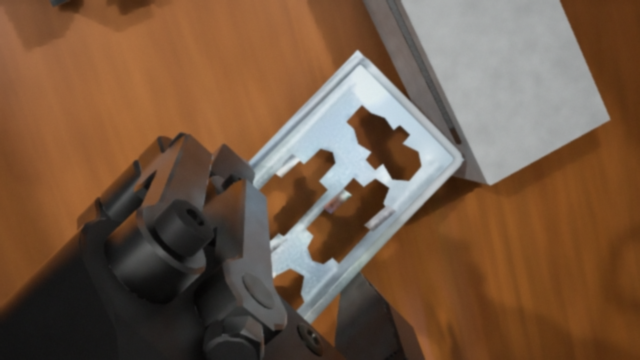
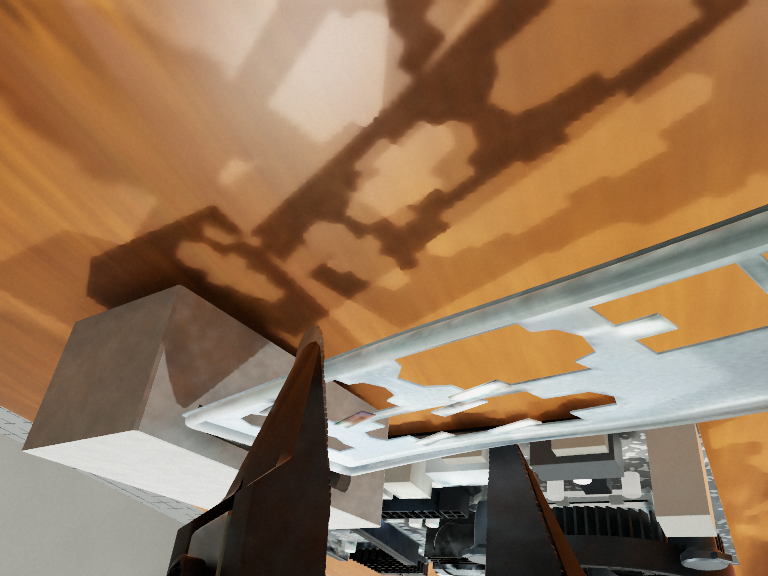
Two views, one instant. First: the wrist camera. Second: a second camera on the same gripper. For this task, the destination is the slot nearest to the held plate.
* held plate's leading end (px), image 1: (415, 104)
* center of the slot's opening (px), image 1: (417, 56)
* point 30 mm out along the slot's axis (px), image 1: (336, 99)
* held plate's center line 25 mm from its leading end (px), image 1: (361, 159)
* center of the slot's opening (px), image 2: (283, 454)
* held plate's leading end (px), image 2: (272, 449)
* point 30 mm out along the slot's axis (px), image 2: (371, 443)
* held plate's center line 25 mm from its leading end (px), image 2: (327, 435)
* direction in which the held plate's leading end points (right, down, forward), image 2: [-0.63, 0.31, 0.71]
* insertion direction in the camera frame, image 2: [-0.84, 0.24, 0.49]
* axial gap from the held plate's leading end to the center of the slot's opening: 0.0085 m
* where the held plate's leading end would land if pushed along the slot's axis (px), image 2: (248, 452)
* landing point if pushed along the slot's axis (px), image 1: (438, 91)
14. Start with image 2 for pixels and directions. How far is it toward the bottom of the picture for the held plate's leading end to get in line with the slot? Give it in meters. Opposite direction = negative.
0.0019
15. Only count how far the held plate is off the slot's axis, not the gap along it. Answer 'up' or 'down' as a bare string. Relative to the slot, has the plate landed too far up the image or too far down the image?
up
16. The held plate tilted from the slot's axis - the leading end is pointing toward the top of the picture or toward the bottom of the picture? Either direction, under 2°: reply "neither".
down
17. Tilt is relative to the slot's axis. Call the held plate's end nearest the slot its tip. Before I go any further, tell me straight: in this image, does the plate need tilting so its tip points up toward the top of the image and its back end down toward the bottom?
Yes
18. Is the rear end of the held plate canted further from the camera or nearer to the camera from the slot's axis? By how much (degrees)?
18° nearer
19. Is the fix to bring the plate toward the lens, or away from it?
Away from the lens, 13.3 mm.
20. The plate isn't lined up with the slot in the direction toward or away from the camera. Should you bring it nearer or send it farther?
Farther
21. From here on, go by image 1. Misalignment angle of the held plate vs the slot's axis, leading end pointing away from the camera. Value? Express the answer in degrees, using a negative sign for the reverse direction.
3
